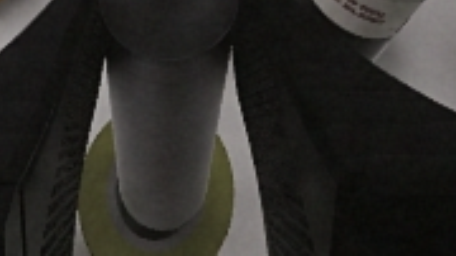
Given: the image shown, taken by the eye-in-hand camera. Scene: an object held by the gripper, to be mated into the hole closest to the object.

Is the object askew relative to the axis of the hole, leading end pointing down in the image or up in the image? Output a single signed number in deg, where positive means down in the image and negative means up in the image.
11
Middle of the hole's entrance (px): (156, 186)
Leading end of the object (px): (163, 175)
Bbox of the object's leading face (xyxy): [118, 126, 208, 232]
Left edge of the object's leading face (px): (118, 175)
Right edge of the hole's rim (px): (197, 187)
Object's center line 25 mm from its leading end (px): (164, 142)
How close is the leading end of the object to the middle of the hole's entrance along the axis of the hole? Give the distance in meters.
Unclear from nearly end-on: about 0.012 to 0.035 m. A look from the side would help.
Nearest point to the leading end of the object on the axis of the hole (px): (157, 176)
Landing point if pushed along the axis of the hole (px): (162, 185)
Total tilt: 11°
